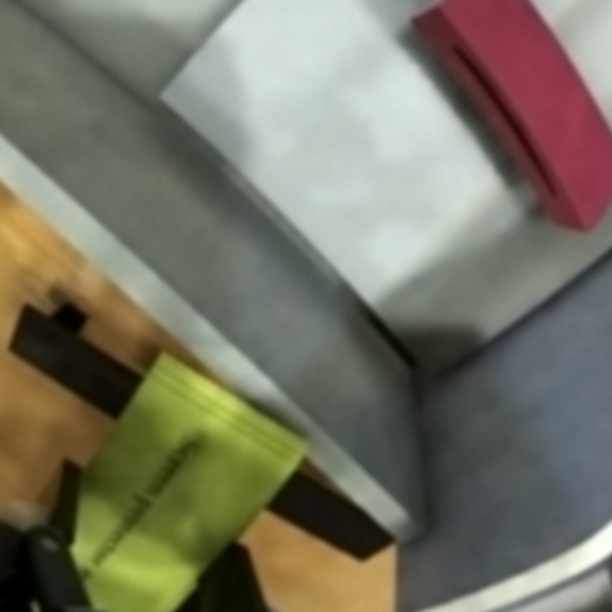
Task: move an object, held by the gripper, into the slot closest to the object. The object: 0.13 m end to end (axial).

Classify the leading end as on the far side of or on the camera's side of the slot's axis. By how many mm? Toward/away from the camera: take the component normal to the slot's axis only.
camera's side, 0.7 mm
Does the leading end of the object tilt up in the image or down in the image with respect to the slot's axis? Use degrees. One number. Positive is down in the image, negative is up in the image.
-12
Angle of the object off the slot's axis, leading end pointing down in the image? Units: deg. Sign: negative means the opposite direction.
-12
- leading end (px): (242, 400)
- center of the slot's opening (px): (512, 123)
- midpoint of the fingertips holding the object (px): (144, 518)
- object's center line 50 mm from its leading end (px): (149, 521)
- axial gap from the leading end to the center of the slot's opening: 124.9 mm
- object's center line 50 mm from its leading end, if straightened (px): (128, 499)
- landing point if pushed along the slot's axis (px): (511, 120)
